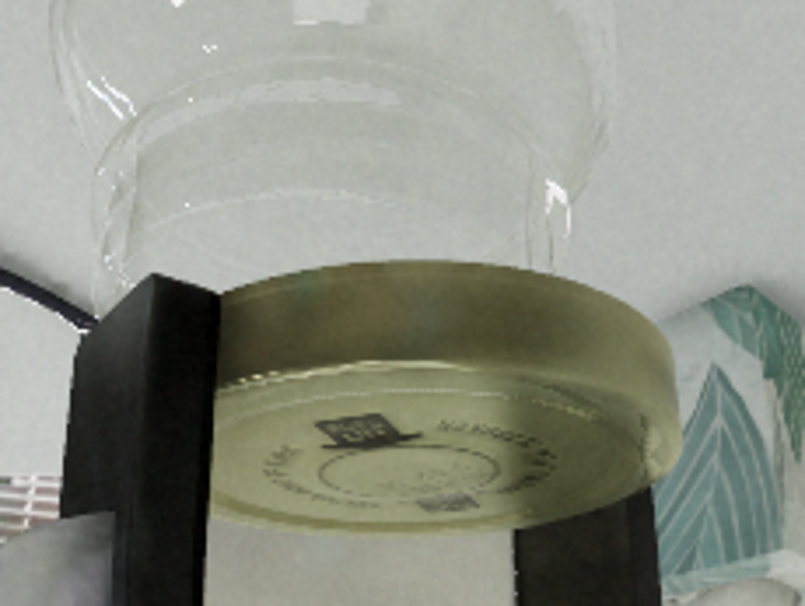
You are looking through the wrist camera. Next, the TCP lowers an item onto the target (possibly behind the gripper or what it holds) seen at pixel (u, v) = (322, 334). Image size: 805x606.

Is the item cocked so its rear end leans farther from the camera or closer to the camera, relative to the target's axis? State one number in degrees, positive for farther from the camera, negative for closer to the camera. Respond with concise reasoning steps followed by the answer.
If it were straight, the item would be seen about 65° from end-on
It's seen about 68° from end-on
Its rear end leans 68 - 65 = 3° farther from the camera, so its leading end points closer to the camera
Answer: 3
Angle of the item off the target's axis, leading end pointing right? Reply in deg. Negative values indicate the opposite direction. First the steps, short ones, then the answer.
Leading end at (404, 393)
10 mm back along its center line: (406, 472)
If it were straight, that would be at (402, 470)
The difference has a component of 3.8 px right
At about 8.41 px/mm, that's 3.8 / 8.41 = 0.5 mm
Its rear end leans asin(0.5 / 10) = 3° that way, so its leading end points left
Answer: -3
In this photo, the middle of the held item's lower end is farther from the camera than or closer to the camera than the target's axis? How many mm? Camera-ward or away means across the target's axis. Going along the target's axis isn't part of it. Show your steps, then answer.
Leading end at (404, 393), target at (322, 334)
Gap along the axis ≈ 7.5 mm
Pushed straight on, it lands at (405, 340)
Its miss has a component of 2.4 px farther from the camera
Scale that way ≈ 3.83 px/mm
Offset = 2.4 / 3.83 = 0.6 mm
Answer: 0.6 mm farther
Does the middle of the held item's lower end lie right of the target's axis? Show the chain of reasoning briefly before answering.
Leading end at (404, 393), target at (322, 334)
Gap along the axis ≈ 7.5 mm
Pushed straight on, it lands at (405, 340)
Its miss has a component of 83.2 px right
Scale that way ≈ 7.95 px/mm
Offset = 83.2 / 7.95 = 10.5 mm
Answer: Yes
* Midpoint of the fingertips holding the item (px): (401, 354)
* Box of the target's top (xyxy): [93, 190, 557, 427]
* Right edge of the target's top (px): (554, 345)
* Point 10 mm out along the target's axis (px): (317, 406)
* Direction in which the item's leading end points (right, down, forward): [0.01, -0.94, 0.34]
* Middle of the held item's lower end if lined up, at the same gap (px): (318, 387)
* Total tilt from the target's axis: 4°
